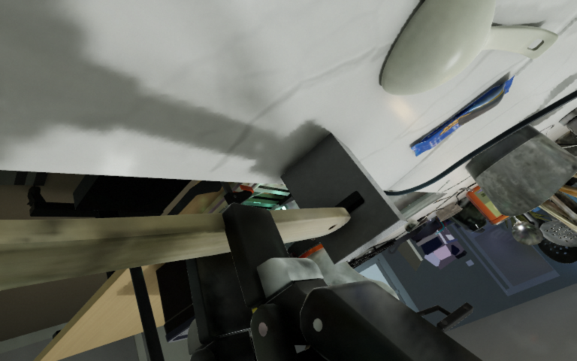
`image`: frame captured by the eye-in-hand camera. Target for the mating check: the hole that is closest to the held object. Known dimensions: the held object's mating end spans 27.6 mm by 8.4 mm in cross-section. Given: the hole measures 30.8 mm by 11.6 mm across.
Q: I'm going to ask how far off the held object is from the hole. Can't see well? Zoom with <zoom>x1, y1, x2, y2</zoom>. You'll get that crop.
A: <zoom>250, 160, 380, 290</zoom>
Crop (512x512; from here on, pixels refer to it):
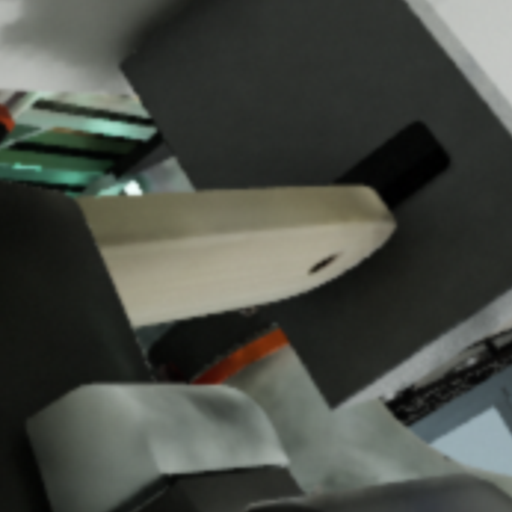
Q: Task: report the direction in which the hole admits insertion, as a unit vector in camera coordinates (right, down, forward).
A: [0.49, 0.16, 0.86]
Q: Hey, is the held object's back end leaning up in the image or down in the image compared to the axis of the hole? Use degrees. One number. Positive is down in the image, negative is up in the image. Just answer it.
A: 4
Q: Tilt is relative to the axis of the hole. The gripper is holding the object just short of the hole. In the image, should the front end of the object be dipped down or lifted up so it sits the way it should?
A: down
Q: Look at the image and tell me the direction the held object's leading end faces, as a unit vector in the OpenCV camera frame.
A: [0.56, 0.09, 0.82]
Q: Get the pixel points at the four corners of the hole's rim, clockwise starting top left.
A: (299, 207), (419, 116), (454, 163), (330, 254)
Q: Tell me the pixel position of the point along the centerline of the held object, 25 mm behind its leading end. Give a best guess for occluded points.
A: (299, 244)
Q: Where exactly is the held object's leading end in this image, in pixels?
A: (356, 240)
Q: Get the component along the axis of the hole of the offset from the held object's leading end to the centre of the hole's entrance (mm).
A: 2.5
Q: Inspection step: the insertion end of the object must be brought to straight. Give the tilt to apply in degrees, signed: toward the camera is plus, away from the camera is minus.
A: -4°
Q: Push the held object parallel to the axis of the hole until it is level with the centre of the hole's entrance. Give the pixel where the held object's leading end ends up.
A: (360, 240)
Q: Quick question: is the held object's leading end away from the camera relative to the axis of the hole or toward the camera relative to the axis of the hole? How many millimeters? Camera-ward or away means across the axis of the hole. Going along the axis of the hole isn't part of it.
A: 1.2 mm away
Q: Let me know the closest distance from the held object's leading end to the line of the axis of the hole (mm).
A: 11.2
